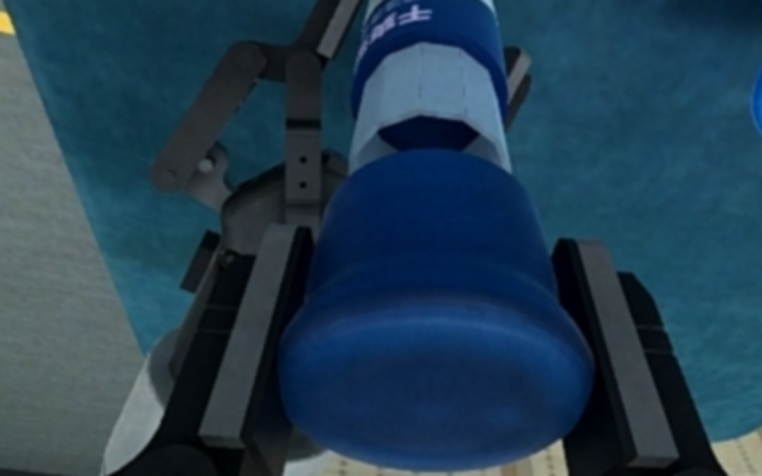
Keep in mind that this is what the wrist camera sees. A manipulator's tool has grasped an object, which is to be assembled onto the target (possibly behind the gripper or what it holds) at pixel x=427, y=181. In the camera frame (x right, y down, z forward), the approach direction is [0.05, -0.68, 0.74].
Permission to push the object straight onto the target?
Yes. It's lined up and straight, so push it straight on.
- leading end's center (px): (429, 239)
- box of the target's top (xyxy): [346, 108, 511, 239]
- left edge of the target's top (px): (346, 180)
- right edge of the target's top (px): (511, 182)
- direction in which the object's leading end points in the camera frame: [0.03, -0.65, 0.76]
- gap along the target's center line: 19.5 mm
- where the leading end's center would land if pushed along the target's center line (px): (430, 181)
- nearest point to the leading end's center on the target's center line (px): (427, 239)
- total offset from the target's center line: 0.5 mm
